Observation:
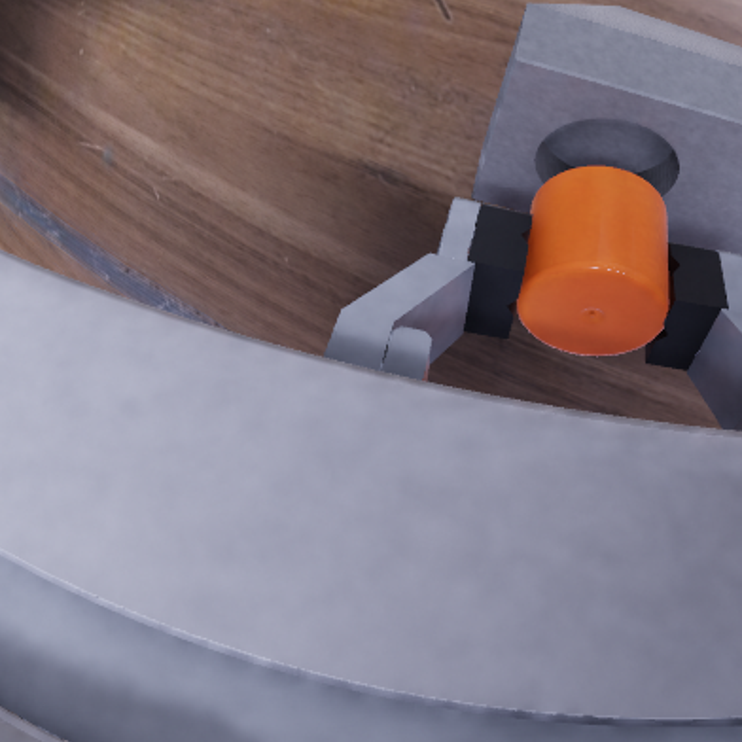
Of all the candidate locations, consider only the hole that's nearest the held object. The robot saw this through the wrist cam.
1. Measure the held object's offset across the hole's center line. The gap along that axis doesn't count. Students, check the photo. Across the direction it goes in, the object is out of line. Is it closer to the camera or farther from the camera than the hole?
Closer

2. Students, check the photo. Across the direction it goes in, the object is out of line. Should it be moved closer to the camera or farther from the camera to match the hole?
Farther

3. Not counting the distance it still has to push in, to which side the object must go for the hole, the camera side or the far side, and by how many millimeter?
To the far side, 3.2 mm.

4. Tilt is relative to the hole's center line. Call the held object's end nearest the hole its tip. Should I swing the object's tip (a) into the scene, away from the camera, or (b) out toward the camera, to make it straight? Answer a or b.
b

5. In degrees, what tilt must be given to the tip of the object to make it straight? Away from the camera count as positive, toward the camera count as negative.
-10°

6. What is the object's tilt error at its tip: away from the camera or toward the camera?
The tip is off by 10° away from the camera.

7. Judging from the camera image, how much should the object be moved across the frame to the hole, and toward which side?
0.8 mm toward the right

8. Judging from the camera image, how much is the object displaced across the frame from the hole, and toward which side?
0.8 mm toward the left
